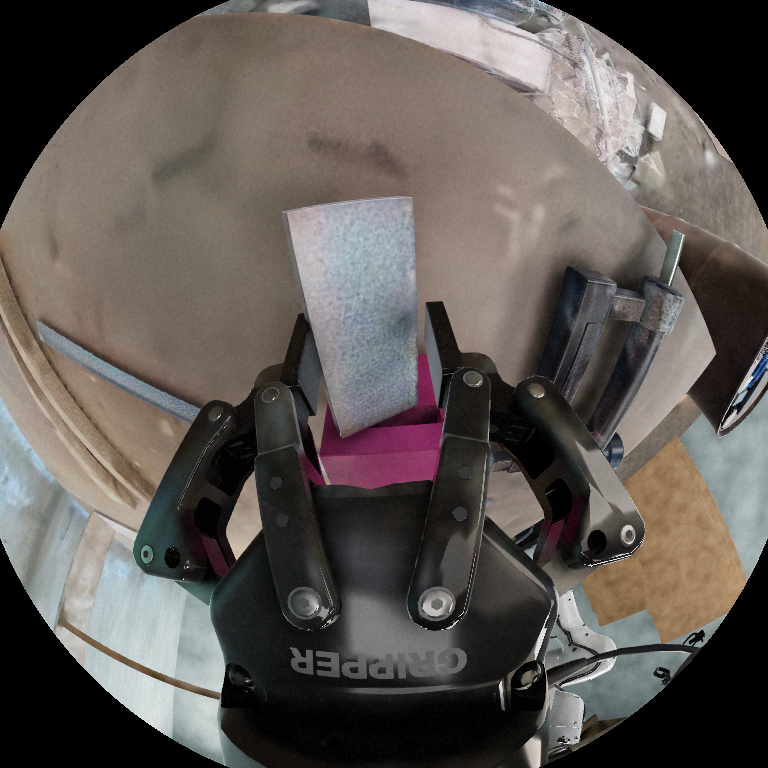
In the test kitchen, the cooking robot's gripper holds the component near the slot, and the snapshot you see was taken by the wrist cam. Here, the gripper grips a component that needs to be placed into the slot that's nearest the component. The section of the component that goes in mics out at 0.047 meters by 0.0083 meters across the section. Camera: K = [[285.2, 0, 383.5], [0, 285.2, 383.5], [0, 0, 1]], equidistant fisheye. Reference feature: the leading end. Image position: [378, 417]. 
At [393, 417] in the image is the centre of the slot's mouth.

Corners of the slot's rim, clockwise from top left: [346, 411], [438, 404], [442, 422], [344, 429]
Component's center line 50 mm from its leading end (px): [368, 337]
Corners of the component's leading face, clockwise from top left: [336, 429], [410, 396], [418, 404], [342, 439]
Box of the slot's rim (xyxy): [344, 404, 442, 429]
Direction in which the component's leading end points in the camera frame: [0.07, 0.76, 0.65]
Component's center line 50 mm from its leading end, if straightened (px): [368, 337]
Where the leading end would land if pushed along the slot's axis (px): [378, 418]
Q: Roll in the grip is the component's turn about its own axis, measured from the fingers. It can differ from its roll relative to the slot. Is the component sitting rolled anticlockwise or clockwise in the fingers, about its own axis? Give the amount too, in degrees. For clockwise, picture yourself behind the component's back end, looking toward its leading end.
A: Anticlockwise, 27°
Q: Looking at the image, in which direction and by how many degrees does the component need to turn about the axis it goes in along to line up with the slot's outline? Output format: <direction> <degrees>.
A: clockwise 27
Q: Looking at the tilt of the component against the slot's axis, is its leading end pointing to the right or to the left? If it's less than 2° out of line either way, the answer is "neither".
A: neither
